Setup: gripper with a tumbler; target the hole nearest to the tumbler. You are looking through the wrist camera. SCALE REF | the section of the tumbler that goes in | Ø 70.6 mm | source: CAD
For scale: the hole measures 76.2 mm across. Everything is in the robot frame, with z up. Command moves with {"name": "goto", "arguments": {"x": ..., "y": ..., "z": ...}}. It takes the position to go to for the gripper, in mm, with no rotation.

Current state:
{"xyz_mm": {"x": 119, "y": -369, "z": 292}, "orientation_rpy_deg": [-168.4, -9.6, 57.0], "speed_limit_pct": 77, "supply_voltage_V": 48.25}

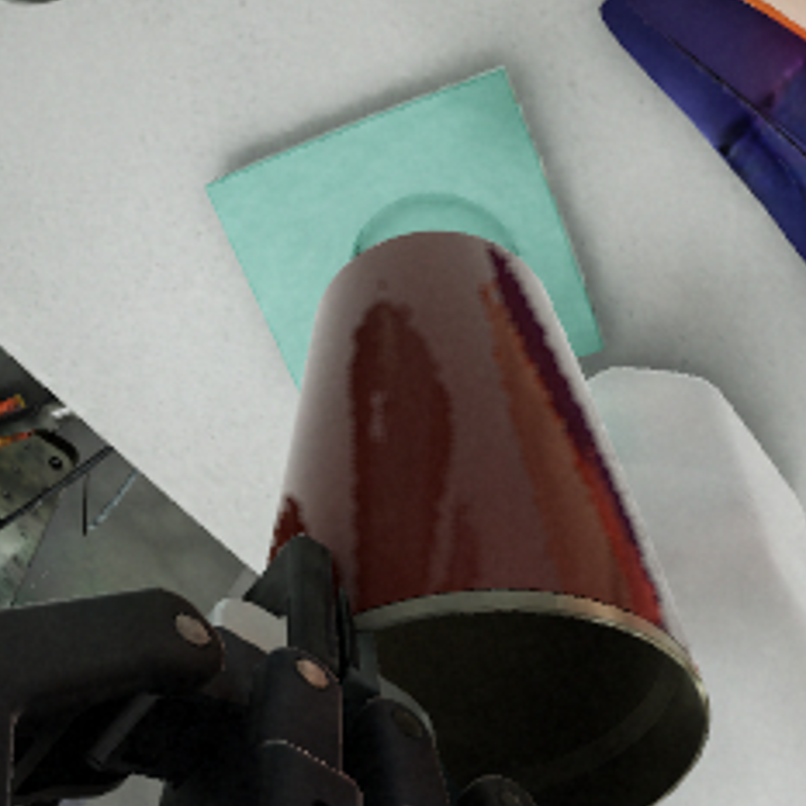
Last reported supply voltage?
48.25 V
